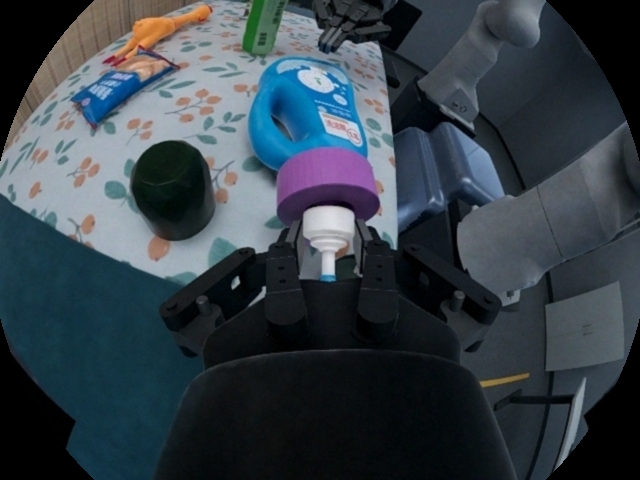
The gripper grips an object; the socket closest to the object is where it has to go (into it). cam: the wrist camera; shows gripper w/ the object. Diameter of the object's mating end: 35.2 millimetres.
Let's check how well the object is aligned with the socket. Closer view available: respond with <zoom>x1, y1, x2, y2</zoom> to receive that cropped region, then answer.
<zoom>250, 130, 410, 290</zoom>
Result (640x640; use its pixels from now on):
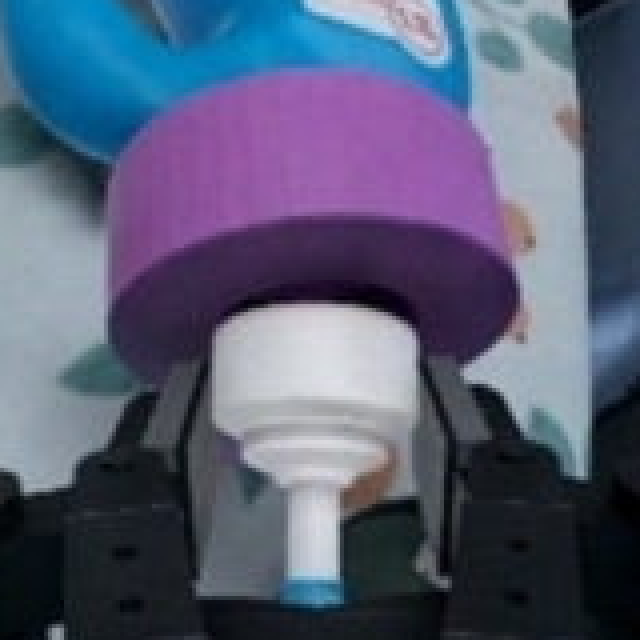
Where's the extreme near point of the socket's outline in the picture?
(310, 281)
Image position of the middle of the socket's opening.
(315, 333)
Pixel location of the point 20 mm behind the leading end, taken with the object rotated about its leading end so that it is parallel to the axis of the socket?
(326, 448)
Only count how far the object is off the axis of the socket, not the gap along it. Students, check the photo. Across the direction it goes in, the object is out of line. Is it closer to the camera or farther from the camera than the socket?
Closer
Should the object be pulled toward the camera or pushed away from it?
pushed
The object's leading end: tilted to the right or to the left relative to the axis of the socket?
Right
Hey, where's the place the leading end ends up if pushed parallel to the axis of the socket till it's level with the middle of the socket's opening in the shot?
(313, 324)
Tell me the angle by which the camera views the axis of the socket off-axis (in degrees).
63.6
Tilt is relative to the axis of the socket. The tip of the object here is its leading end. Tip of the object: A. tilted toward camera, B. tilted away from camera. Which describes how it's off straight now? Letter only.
A
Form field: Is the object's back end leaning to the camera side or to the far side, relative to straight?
The back end leans 6.3° to the far side.
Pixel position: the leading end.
(315, 339)
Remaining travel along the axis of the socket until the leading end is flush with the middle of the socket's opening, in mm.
3 mm
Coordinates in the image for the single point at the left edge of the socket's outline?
(211, 344)
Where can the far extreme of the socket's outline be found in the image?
(319, 375)
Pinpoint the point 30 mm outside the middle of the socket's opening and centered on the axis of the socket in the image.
(332, 495)
